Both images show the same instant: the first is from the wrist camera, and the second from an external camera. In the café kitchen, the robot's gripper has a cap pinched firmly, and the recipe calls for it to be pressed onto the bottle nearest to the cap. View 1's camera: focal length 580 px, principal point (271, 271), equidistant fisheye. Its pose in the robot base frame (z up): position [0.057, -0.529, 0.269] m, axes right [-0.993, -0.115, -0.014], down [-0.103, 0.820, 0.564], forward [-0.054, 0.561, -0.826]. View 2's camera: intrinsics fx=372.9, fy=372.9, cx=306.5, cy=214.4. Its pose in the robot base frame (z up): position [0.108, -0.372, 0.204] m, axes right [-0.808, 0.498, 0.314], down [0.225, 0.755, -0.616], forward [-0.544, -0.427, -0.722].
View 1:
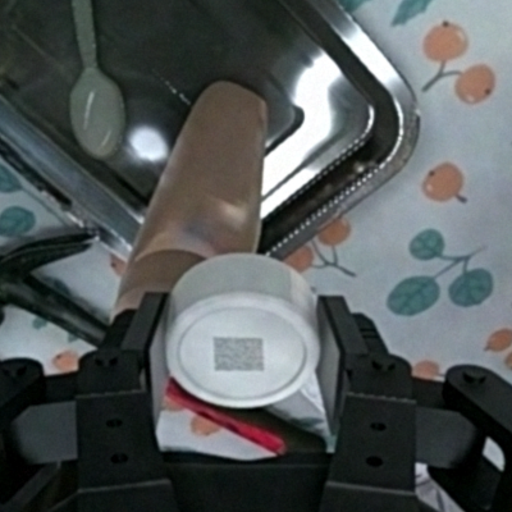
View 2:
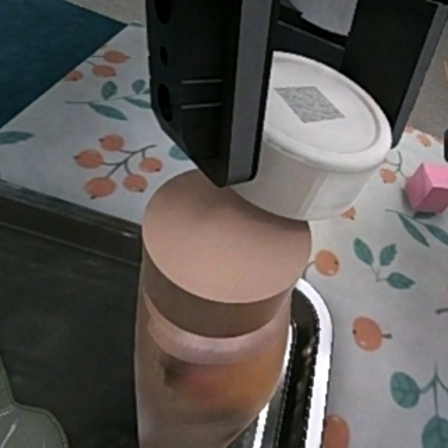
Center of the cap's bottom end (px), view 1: (242, 313)
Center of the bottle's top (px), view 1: (169, 333)
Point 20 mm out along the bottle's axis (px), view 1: (158, 379)
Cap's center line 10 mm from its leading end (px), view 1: (241, 337)
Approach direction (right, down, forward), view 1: [0.01, -0.56, 0.83]
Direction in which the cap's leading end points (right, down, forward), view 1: [-0.04, -0.58, 0.81]
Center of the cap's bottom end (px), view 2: (288, 158)
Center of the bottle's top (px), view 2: (233, 225)
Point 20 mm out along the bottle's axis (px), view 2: (252, 160)
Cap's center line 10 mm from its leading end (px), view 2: (302, 128)
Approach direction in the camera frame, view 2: [-0.31, 0.62, 0.72]
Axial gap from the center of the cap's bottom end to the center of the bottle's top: 3.6 mm
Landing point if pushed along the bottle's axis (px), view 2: (284, 168)
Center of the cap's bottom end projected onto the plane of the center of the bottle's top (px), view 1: (242, 305)
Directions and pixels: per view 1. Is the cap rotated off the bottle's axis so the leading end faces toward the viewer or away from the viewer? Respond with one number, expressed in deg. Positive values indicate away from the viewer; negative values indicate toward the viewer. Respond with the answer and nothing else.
-1
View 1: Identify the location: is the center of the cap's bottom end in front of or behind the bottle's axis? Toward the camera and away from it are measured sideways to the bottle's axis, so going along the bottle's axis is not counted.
In front
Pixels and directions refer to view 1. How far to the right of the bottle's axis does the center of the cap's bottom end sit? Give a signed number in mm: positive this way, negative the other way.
+19.9
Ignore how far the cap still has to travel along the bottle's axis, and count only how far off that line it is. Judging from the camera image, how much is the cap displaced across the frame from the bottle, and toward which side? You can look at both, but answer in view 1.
19.9 mm toward the right
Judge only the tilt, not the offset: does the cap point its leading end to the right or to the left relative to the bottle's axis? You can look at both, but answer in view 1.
Left
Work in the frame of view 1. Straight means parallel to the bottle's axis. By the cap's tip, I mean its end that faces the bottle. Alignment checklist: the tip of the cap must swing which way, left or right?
right
